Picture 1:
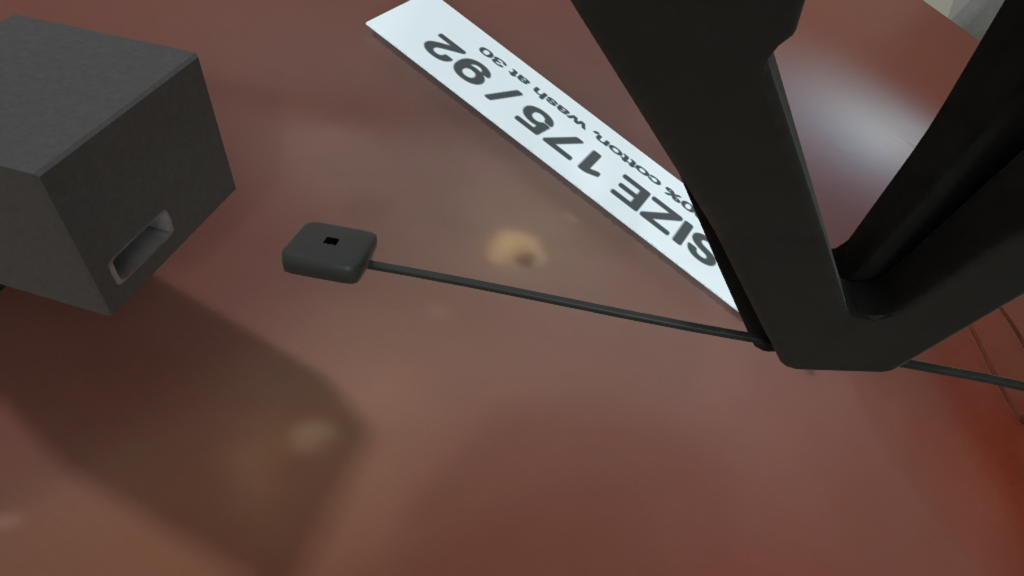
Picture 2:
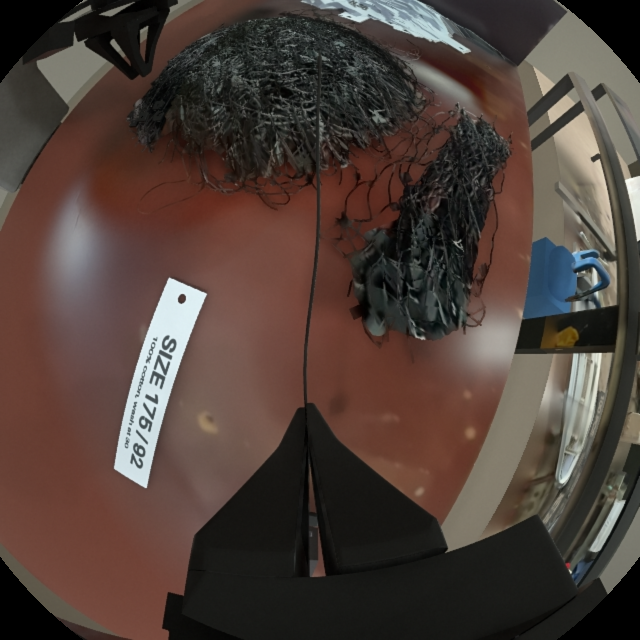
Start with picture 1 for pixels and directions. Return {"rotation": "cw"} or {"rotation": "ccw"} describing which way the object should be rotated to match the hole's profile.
{"rotation": "ccw"}

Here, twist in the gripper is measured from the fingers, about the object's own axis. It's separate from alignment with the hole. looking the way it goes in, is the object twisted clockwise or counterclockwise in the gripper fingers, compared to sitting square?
clockwise

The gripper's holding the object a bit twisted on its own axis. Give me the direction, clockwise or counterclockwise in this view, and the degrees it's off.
Clockwise, 18°

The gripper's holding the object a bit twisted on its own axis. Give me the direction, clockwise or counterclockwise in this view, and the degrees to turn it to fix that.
Counterclockwise, 18°

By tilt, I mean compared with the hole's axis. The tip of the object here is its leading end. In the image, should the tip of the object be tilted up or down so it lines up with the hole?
up

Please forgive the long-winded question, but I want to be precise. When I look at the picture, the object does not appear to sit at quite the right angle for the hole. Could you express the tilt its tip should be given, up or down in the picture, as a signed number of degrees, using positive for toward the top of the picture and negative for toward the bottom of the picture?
+4°

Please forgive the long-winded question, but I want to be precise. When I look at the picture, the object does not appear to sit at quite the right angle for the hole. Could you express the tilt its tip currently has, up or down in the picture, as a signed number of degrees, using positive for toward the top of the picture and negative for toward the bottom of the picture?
-4°

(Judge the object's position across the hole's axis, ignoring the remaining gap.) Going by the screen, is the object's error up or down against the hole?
The error is up on the screen.

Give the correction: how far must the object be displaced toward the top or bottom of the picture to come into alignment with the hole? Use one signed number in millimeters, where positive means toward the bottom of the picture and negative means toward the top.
+6.0 mm

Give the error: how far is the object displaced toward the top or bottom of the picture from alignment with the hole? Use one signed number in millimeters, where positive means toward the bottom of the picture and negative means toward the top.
-6.0 mm

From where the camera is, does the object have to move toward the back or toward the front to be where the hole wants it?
back

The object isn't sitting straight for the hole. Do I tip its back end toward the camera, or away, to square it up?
Toward

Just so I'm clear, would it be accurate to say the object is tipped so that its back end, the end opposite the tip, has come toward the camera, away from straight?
No

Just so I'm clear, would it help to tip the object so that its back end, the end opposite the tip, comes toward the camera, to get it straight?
Yes
